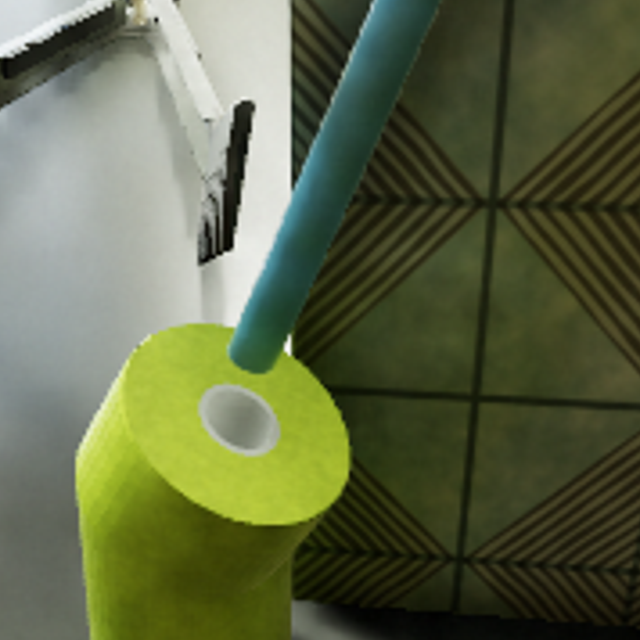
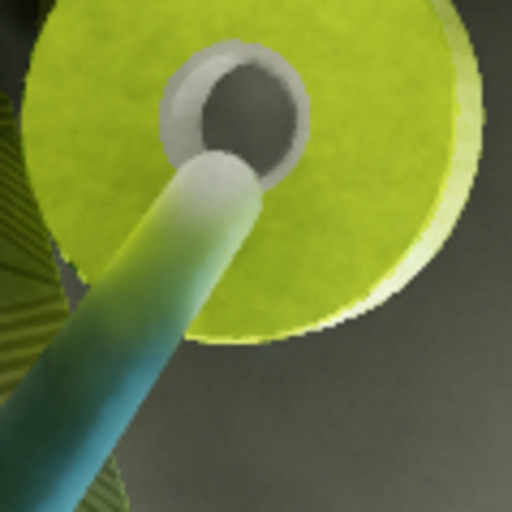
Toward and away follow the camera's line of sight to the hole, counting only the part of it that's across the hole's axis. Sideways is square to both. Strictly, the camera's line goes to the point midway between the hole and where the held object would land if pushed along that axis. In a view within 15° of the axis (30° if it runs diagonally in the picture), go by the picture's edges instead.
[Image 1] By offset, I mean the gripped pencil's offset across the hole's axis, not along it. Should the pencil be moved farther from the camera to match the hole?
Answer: No

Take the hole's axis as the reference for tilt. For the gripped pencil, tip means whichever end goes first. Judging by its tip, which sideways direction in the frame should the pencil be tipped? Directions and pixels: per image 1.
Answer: Left

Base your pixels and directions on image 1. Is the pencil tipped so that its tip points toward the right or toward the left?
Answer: Its tip points toward the right.

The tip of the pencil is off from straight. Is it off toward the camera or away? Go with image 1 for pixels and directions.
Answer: toward

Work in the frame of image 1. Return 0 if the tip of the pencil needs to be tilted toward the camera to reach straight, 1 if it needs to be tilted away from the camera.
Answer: 1

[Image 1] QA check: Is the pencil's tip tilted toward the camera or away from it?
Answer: The tip is tilted 11° toward the camera.

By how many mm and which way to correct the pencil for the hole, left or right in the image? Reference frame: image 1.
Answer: 3.2 mm right
